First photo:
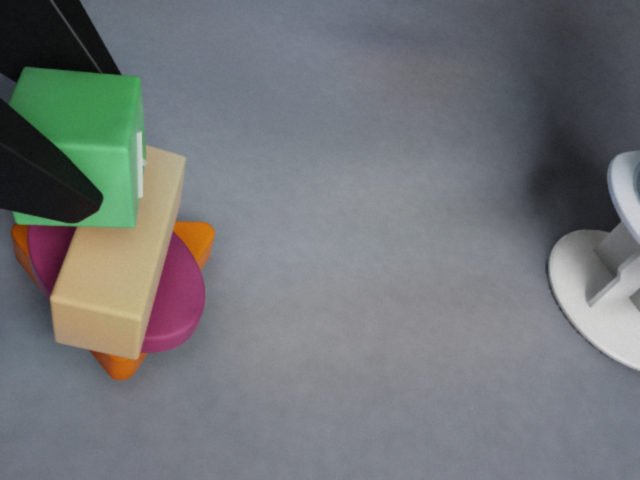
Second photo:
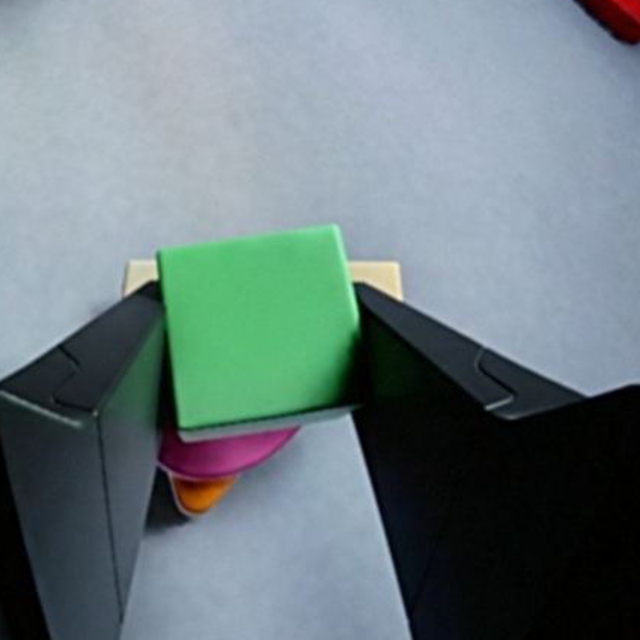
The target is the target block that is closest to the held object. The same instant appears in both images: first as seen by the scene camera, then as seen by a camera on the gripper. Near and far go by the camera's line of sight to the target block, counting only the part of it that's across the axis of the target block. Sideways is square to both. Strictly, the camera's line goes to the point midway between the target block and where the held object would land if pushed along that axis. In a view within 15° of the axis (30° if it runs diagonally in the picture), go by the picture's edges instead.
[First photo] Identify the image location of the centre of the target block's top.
(125, 216)

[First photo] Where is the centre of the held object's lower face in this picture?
(86, 187)

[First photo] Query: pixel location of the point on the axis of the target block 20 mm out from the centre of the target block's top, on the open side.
(127, 163)

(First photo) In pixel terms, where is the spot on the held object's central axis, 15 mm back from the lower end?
(78, 142)

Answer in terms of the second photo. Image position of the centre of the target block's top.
(265, 310)

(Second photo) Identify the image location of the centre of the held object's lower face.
(251, 357)

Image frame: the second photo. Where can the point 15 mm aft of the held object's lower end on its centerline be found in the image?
(257, 339)

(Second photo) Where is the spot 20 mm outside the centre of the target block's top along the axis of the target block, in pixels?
(280, 264)

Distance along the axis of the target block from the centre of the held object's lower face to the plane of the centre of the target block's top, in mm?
4 mm

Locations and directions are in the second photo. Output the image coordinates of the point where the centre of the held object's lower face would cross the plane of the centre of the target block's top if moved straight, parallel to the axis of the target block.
(249, 363)

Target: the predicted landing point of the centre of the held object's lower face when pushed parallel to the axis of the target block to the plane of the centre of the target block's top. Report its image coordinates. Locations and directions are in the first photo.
(86, 196)

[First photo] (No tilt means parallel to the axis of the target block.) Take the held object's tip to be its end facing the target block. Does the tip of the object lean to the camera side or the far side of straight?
It leans to the camera side, by 4.8°.

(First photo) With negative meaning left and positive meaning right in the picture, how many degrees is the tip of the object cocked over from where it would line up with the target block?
6.1°

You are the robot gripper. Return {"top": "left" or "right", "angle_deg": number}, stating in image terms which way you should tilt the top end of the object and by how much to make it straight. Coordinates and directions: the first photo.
{"top": "right", "angle_deg": 6.1}

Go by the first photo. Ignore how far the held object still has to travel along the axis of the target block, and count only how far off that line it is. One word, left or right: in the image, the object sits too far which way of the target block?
left

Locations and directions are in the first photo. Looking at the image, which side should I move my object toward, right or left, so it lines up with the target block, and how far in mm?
Right, 10 mm

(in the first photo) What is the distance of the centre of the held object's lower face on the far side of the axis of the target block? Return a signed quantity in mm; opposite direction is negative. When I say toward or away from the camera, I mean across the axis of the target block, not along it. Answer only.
6

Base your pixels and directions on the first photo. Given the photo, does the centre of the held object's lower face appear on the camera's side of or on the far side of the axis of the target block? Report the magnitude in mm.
6 mm to the far side

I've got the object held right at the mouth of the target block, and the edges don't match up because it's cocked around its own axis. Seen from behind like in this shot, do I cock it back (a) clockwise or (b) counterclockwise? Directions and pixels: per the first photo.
a

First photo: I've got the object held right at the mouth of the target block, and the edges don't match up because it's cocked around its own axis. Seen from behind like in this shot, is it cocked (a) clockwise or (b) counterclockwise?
b

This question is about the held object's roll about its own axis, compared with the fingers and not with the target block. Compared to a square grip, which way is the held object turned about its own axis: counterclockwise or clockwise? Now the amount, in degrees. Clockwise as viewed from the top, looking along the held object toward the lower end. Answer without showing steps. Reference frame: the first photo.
8.3° counterclockwise

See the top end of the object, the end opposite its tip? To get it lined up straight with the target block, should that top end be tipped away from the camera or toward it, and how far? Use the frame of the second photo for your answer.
Away from the camera, 7.8 degrees.

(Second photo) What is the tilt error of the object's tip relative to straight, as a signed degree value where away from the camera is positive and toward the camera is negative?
+7.8°
